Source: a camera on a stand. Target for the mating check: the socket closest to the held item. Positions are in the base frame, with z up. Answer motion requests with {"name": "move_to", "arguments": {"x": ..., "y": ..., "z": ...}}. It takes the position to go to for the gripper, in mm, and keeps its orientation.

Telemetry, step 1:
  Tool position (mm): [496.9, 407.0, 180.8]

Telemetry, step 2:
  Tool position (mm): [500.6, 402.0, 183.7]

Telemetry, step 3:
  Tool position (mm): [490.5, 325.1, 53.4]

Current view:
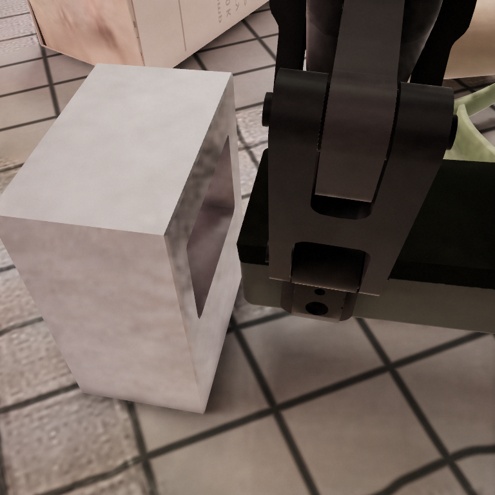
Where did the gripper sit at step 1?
[496.9, 407.0, 180.8]
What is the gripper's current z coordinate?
53.4 mm
